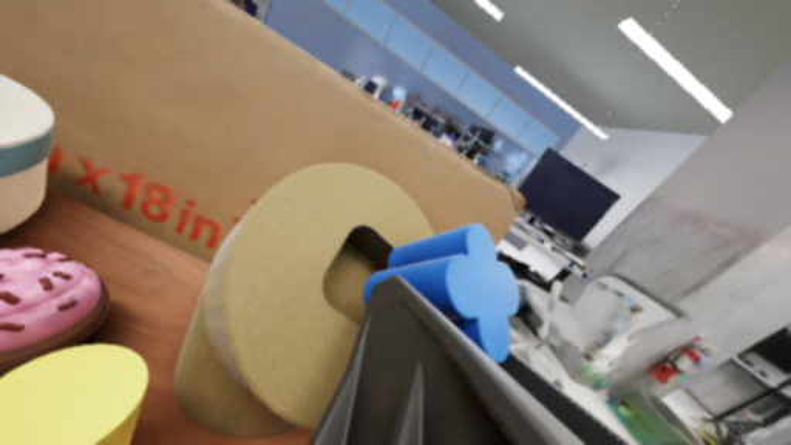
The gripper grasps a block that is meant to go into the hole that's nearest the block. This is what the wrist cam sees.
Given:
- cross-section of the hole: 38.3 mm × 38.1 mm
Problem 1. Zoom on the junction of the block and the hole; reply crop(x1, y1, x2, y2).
crop(280, 170, 520, 410)
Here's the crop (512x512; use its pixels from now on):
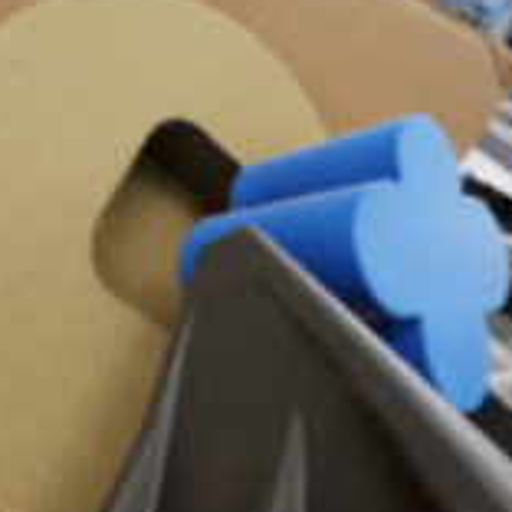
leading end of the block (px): [265, 268]
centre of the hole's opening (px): [196, 230]
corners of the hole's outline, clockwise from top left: [169, 99], [284, 205], [224, 370], [68, 265]
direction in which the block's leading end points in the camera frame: [-0.66, 0.28, 0.70]
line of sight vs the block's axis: 43.4°
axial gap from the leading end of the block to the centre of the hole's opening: 5.3 mm
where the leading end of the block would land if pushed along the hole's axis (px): [248, 269]
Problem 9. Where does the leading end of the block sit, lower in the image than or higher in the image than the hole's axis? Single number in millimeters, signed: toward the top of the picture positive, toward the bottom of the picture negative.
-9.0
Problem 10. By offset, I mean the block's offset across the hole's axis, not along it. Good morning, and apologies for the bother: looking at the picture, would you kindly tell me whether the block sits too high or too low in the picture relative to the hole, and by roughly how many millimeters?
Too low, by 9.0 mm
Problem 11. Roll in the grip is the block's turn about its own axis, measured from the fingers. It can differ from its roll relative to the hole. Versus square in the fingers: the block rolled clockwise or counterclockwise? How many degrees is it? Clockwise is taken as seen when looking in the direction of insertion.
23.6° clockwise
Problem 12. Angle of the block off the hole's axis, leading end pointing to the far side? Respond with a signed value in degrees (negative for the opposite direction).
1.0
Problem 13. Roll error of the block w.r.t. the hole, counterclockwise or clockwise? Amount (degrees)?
15.2° clockwise
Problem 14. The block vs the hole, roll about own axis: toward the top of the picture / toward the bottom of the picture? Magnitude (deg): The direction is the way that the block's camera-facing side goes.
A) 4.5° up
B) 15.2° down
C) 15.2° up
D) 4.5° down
C
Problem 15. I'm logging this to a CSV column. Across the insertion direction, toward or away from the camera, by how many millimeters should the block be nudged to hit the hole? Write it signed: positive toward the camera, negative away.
12.9
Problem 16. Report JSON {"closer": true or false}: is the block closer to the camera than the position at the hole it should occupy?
{"closer": false}
